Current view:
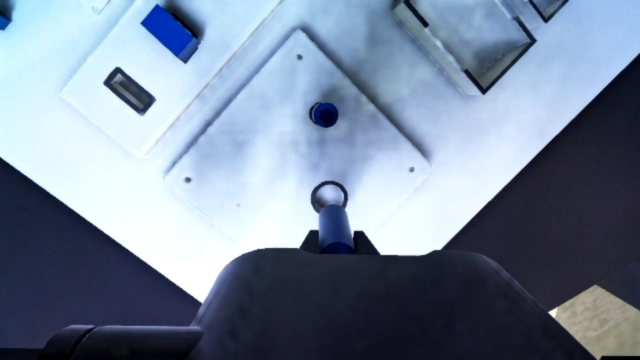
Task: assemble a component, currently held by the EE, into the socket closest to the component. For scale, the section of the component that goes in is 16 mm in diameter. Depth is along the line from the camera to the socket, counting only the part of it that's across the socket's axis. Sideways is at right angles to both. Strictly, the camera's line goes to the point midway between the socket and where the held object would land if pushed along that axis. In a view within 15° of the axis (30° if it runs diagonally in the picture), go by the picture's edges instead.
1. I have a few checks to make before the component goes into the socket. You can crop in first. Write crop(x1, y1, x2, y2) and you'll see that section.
crop(270, 170, 370, 270)
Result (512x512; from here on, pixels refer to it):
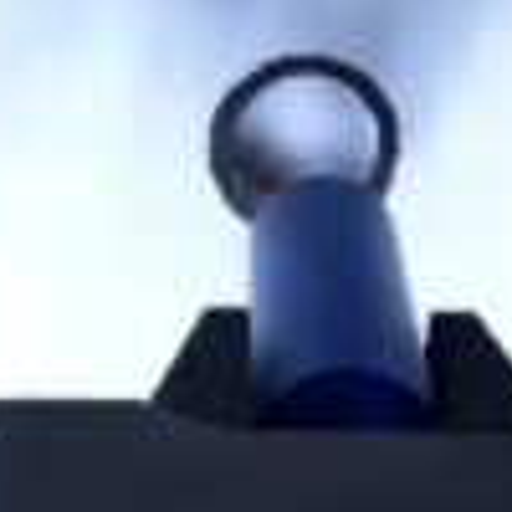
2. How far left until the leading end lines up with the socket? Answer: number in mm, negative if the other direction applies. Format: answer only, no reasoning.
-2.8
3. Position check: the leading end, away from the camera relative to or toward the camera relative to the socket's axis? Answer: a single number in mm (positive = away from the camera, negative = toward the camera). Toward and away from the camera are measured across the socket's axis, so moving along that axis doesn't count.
5.3
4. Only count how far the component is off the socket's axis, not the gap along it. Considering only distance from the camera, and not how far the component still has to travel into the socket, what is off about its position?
It is too far from the camera
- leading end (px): [323, 245]
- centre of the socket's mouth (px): [305, 148]
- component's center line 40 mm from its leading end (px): [337, 410]
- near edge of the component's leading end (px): [292, 179]
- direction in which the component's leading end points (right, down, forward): [0.00, -0.25, 0.97]
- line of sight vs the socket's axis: 17.8°
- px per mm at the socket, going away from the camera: 8.4
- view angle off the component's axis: 20.5°
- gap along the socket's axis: 16.4 mm
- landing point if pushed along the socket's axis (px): [302, 198]
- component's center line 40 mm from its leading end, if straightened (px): [392, 399]
